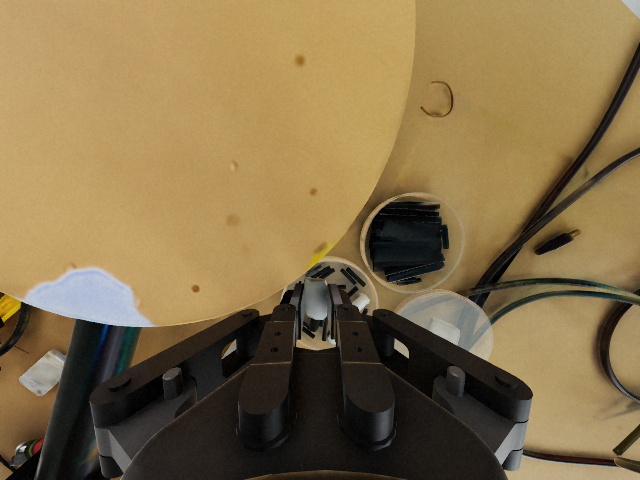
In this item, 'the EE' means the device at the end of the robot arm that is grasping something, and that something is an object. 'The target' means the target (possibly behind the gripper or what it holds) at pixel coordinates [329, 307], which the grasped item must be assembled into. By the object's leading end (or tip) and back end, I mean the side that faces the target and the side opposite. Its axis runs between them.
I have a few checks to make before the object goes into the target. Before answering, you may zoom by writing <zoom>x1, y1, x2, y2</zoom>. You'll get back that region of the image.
<zoom>190, 160, 470, 440</zoom>
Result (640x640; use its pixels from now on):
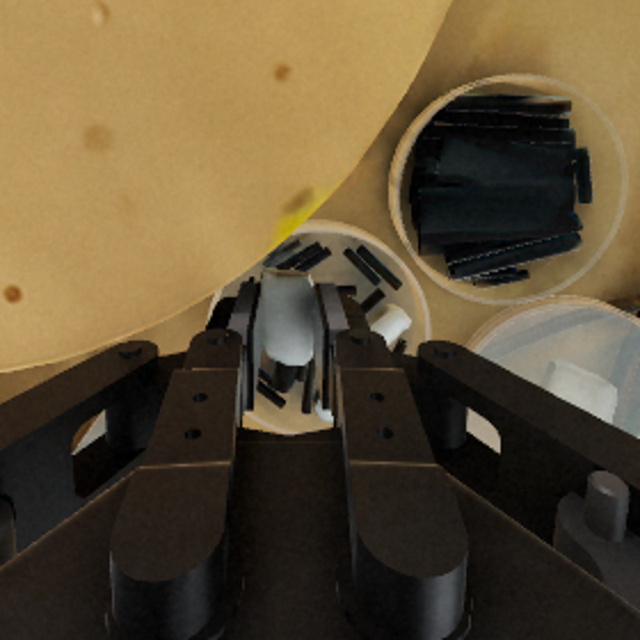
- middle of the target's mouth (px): [319, 337]
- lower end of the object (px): [287, 311]
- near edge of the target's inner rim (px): [311, 232]
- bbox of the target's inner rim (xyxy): [210, 232, 426, 435]
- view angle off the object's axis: 24°
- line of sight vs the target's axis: 28°
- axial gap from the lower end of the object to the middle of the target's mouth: 28.2 mm
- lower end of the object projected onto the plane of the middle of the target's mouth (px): [287, 281]
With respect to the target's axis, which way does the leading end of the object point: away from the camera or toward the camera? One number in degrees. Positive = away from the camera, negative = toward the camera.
0
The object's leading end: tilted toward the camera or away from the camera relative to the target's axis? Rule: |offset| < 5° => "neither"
neither
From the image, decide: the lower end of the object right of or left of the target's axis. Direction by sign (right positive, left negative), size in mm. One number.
-10.9
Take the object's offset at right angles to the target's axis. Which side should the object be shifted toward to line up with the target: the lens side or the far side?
the far side
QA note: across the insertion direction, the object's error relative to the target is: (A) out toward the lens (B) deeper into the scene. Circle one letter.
A
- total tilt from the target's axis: 0°
